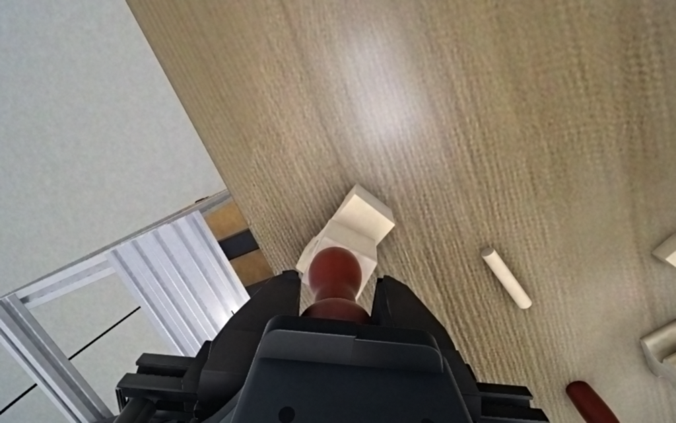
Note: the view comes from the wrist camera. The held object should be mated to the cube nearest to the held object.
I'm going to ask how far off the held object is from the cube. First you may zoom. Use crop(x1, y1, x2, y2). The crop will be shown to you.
crop(260, 170, 430, 340)
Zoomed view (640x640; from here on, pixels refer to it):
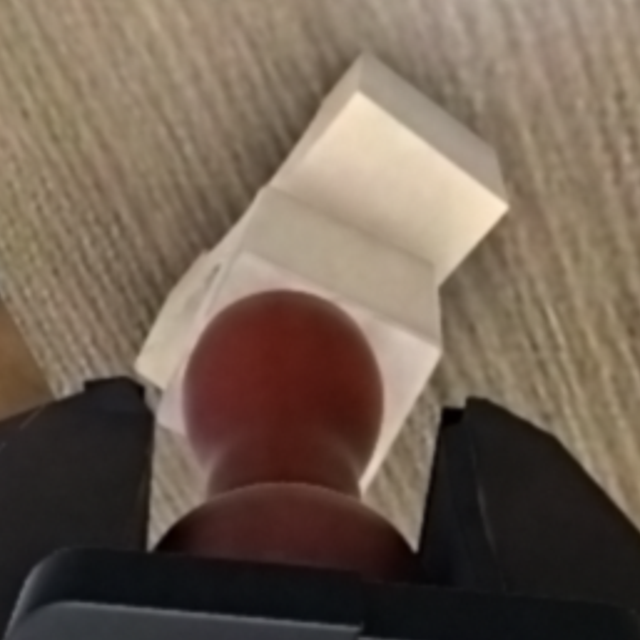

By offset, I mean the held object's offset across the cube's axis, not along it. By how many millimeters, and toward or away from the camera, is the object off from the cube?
4.0 mm toward the camera.

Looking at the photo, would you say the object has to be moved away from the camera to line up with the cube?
Yes

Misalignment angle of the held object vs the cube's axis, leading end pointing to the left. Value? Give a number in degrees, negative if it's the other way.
6

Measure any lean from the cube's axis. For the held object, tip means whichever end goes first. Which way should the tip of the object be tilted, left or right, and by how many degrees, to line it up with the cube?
Right, 6 degrees
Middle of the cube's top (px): (296, 389)
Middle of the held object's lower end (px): (282, 371)
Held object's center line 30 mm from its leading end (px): (282, 516)
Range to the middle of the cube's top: 14.9 cm
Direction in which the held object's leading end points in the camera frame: [-0.01, -0.31, 0.95]
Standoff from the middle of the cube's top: 3.1 mm
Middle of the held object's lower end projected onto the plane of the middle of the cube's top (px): (285, 360)
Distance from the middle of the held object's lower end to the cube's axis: 4.6 mm
